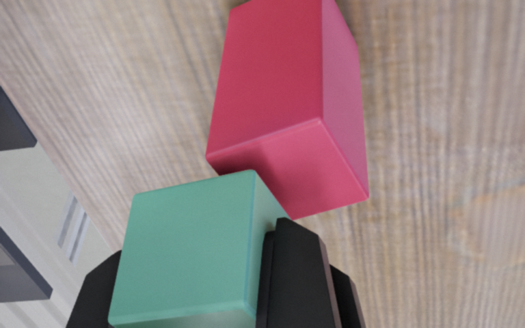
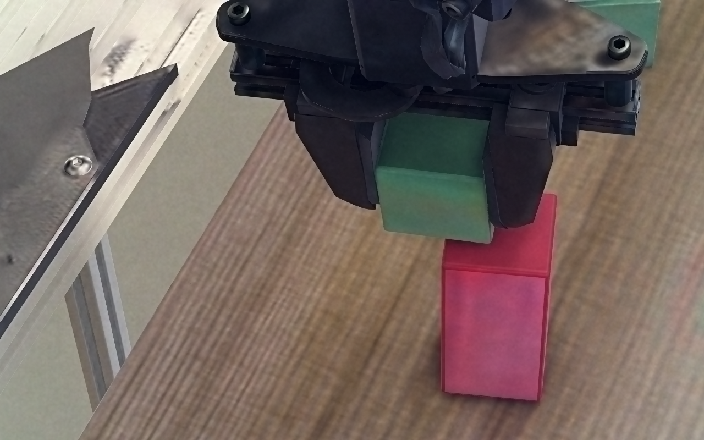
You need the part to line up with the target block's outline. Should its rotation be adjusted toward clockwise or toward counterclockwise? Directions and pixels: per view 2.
It should be adjusted toward counterclockwise.
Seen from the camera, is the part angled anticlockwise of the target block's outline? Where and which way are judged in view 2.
No
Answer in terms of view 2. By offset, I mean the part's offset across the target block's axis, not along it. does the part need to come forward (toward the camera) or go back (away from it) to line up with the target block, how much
forward, 5.0 mm
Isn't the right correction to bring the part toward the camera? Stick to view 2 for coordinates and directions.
Yes
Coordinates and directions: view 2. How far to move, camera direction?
5.0 mm toward the camera.
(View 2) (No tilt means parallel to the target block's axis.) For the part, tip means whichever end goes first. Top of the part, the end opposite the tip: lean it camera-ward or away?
Away
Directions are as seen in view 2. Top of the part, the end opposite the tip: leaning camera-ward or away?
Camera-ward
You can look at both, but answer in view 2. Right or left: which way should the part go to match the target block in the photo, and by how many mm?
Right, 14.5 mm
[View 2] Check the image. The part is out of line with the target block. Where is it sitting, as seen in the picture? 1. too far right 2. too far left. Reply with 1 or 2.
2
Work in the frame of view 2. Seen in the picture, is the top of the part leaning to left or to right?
left
